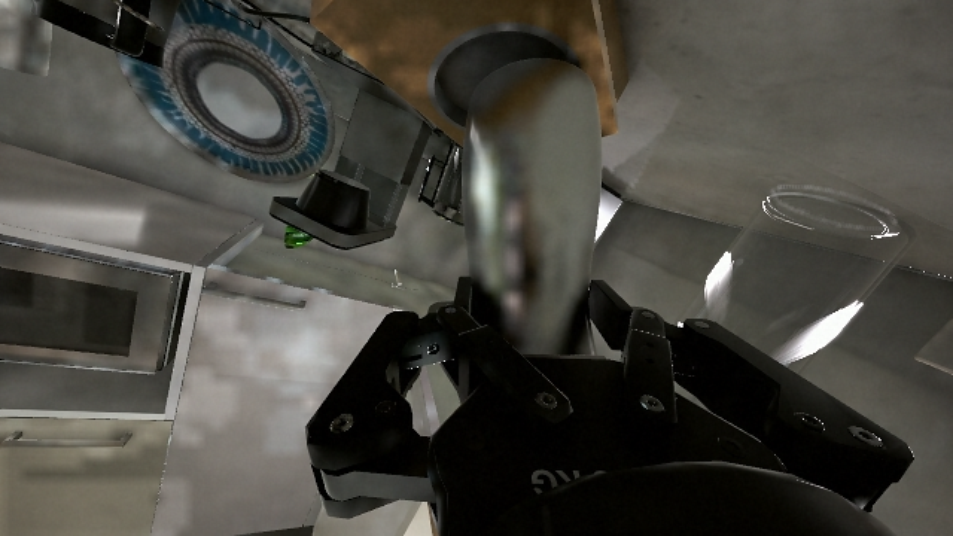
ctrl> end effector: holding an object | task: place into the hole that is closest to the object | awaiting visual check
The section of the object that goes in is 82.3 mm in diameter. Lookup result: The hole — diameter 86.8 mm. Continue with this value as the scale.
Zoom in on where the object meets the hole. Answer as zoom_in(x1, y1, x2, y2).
zoom_in(310, 0, 760, 450)
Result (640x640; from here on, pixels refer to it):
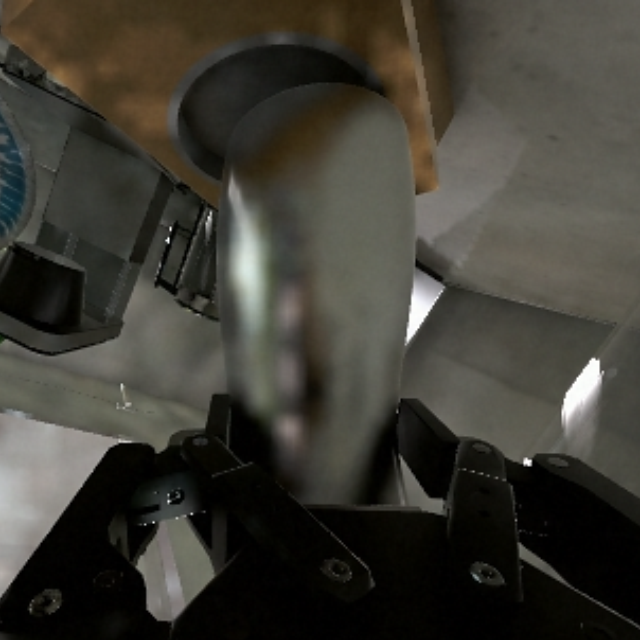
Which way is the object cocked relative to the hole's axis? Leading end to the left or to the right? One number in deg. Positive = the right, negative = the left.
1.0
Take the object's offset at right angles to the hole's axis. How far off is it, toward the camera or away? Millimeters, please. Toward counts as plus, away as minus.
-6.2 mm
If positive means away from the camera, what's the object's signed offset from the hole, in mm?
+6.2 mm
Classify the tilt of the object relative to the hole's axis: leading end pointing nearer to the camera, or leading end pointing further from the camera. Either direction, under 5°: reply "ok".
ok
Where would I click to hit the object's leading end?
[313, 150]
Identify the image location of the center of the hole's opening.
[274, 135]
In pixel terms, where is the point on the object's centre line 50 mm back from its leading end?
[311, 255]
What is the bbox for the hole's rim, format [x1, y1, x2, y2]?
[177, 44, 375, 191]
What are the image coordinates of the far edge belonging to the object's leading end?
[309, 197]
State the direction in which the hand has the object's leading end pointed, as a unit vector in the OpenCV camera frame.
[0.04, -0.99, 0.09]
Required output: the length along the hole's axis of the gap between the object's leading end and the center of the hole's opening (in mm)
4.4 mm
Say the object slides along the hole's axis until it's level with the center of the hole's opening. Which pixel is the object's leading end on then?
[313, 142]
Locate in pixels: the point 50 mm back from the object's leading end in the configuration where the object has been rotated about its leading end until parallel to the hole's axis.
[313, 255]
